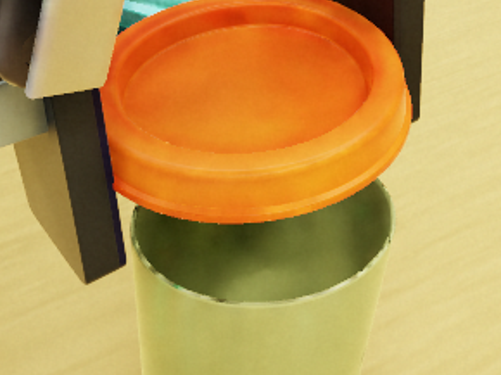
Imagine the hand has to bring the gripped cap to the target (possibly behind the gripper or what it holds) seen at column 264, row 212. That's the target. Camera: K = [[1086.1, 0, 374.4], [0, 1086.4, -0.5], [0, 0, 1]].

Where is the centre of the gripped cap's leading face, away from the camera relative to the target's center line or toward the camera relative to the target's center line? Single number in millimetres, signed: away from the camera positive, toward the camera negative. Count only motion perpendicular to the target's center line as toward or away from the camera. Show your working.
Bottom at (250, 109), target at (264, 212)
Gap along the axis ≈ 21.5 mm
Pushed straight on, it lands at (253, 223)
Its miss has a component of 9.8 px toward the camera
Scale that way ≈ 3.57 px/mm
Offset = 9.8 / 3.57 = 2.7 mm
Answer: -2.7
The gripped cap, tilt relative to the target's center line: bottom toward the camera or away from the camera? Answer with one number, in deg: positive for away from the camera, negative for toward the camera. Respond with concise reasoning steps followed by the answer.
Bottom at (250, 109)
10 mm back along its center line: (246, 56)
If it were straight, that would be at (248, 53)
The difference has a component of 2.8 px toward the camera
At about 3.0 px/mm, that's 2.8 / 3.0 = 0.9 mm
Its top leans asin(0.9 / 10) = 5° that way, so its bottom points away from the camera
Answer: 5
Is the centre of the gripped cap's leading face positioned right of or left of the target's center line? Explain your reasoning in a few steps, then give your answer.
Bottom at (250, 109), target at (264, 212)
Gap along the axis ≈ 21.5 mm
Pushed straight on, it lands at (253, 223)
Its miss has a component of 11.6 px left
Scale that way ≈ 6.06 px/mm
Offset = 11.6 / 6.06 = 1.9 mm
Answer: Left
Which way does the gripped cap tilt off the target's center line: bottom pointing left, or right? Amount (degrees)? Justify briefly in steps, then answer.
Bottom at (250, 109)
10 mm back along its center line: (246, 56)
If it were straight, that would be at (248, 53)
The difference has a component of 2.0 px left
At about 6.6 px/mm, that's 2.0 / 6.6 = 0.3 mm
Its top leans asin(0.3 / 10) = 2° that way, so its bottom points right
Answer: Right, 2 deg
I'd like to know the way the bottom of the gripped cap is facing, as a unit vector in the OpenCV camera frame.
[0.00, 0.87, 0.50]
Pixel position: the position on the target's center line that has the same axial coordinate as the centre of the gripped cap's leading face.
(262, 100)
